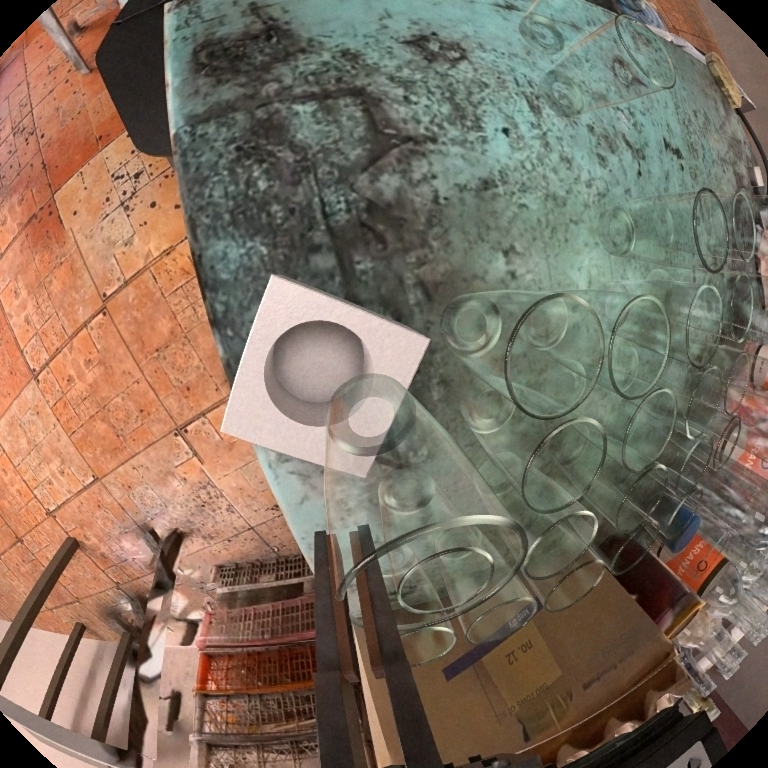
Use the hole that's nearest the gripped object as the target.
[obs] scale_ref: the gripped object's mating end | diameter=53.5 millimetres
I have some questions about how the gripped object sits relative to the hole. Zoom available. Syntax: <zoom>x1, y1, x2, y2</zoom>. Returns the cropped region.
<zoom>200, 230, 640, 670</zoom>
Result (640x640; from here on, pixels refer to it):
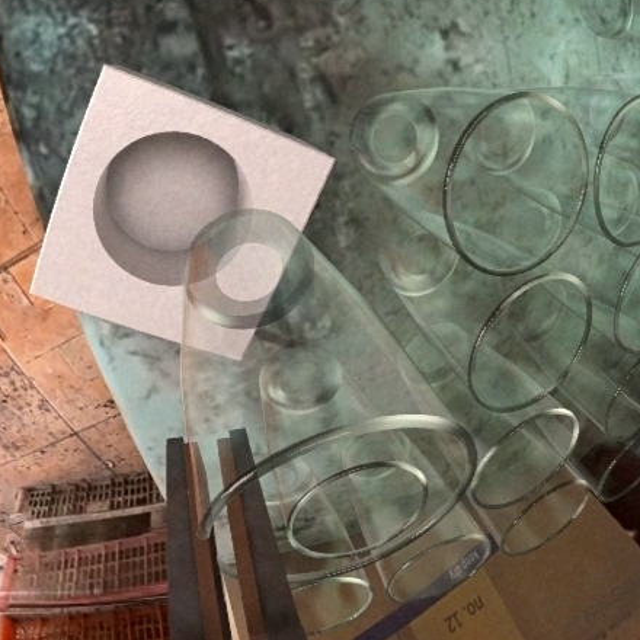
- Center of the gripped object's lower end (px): (246, 265)
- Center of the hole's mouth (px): (172, 212)
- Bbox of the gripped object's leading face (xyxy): [184, 208, 306, 315]
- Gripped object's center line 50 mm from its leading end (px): (281, 352)
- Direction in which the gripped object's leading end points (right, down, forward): [-0.23, -0.43, 0.87]
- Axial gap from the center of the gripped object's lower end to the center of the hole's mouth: 11 mm
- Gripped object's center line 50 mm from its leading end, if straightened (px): (273, 332)
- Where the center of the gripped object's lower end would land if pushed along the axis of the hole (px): (242, 254)
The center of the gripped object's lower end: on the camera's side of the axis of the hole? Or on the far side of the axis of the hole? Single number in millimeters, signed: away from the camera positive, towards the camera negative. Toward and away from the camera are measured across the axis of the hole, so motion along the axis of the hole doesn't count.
23
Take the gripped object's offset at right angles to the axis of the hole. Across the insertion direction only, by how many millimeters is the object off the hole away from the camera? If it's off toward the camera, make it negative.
+23 mm
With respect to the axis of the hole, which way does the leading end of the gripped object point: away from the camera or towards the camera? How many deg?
Towards, 8.5 degrees
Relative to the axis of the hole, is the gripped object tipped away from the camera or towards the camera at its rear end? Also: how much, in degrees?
Away, 8.5 degrees
